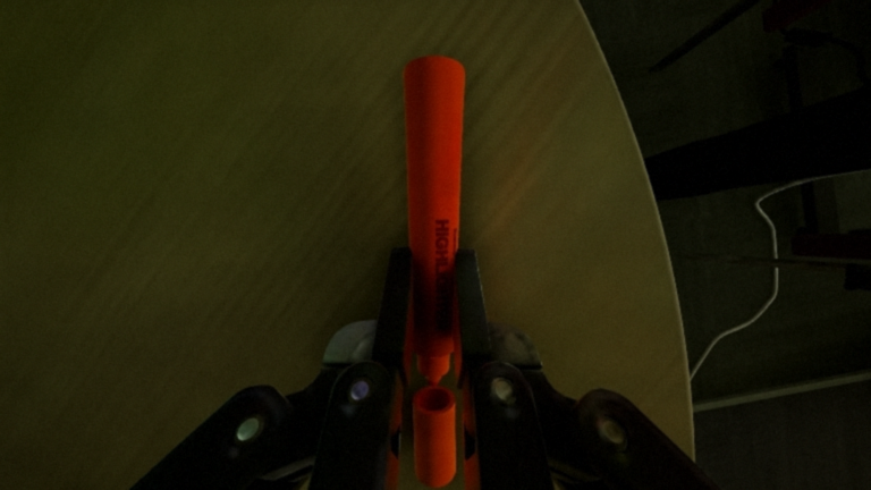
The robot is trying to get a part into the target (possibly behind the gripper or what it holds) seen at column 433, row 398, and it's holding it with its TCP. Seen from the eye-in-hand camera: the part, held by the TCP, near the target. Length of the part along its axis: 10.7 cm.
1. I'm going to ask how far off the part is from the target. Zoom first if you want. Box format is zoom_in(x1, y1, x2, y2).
zoom_in(350, 260, 510, 420)
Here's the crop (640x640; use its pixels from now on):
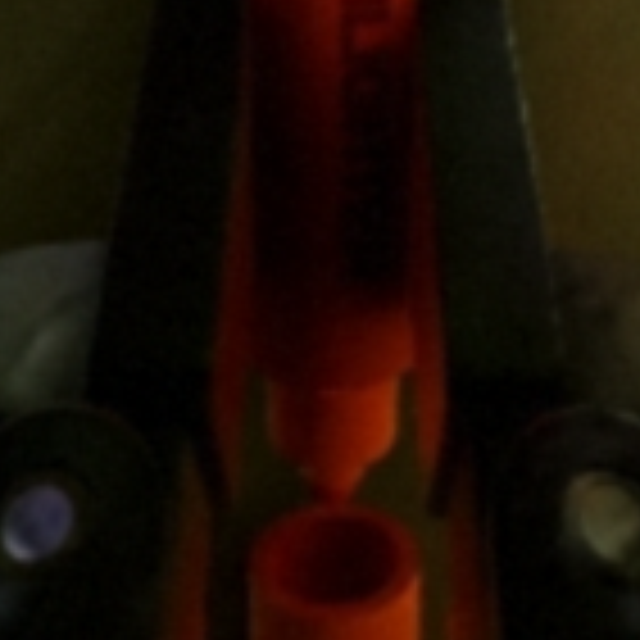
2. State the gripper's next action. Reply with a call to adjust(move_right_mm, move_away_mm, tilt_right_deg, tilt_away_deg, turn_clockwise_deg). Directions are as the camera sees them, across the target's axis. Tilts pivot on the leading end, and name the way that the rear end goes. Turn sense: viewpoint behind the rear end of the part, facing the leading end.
adjust(0.1, -0.4, -1, 7, 0)
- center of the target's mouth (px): [333, 556]
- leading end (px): [332, 513]
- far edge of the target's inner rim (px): [332, 515]
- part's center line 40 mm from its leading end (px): [332, 105]
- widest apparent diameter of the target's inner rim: 131 px
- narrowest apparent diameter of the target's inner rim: 88 px
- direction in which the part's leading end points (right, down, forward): [0.00, 0.98, 0.18]
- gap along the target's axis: 0.004 m
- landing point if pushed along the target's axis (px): [332, 554]
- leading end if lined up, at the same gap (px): [332, 516]
